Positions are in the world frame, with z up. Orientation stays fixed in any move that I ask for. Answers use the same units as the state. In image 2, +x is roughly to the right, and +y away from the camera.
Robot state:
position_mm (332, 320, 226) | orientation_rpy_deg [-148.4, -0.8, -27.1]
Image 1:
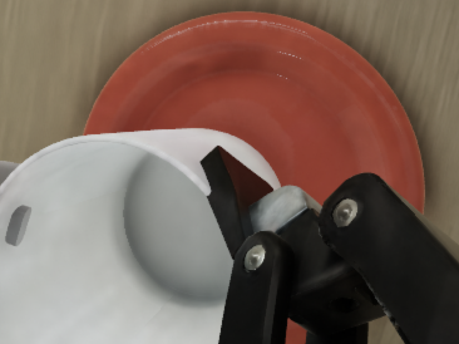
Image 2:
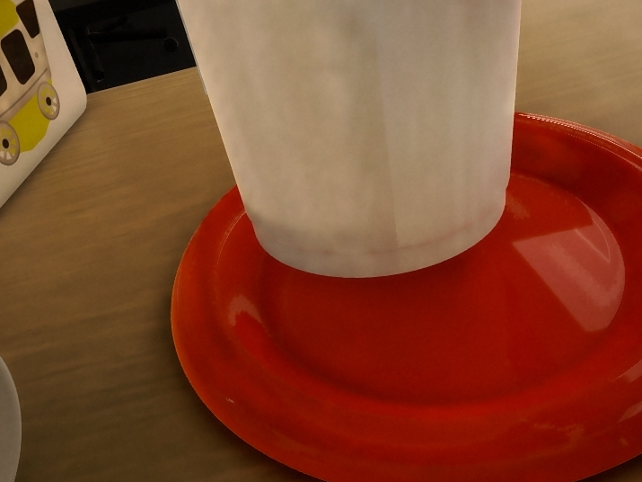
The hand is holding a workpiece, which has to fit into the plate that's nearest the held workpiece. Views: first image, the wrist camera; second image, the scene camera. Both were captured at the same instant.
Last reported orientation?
[-148.4, -0.8, -27.1]

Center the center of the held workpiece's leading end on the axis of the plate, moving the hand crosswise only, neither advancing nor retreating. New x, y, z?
(343, 311, 226)

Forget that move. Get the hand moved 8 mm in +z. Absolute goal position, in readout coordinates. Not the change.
(332, 320, 234)
